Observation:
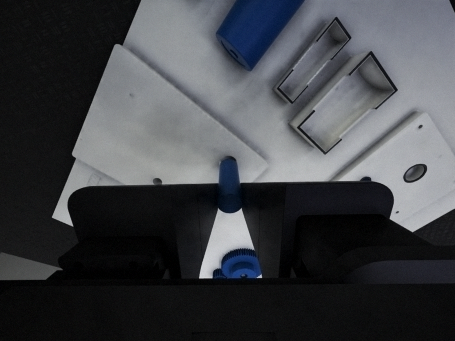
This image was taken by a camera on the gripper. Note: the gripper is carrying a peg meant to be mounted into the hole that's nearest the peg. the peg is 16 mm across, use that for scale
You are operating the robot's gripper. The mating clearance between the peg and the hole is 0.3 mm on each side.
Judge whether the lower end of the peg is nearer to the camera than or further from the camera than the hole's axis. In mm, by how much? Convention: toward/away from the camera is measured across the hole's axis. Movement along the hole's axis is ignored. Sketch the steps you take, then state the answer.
Leading end at [228, 166], hole at [228, 164]
Gap along the axis ≈ 10.5 mm
Pushed straight in, it lands at [228, 162]
Its miss has a component of 2.2 px nearer to the camera
Scale that way ≈ 0.97 px/mm
Offset = 2.2 / 0.97 = 2.3 mm
Final answer: 2.3 mm nearer

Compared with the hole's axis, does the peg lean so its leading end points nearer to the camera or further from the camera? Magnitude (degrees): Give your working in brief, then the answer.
If it were straight, the peg would be seen about 25° from end-on
It's seen about 29° from end-on
Its tail end leans 29 - 25 = 4° further from the camera, so its leading end points nearer to the camera
Final answer: 4° nearer
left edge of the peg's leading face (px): [219, 167]
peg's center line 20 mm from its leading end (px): [229, 179]
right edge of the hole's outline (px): [237, 163]
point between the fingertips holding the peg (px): [230, 188]
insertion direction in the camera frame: [-0.02, -0.44, 0.90]
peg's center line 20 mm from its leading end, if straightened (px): [229, 177]
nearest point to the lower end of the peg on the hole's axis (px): [228, 169]
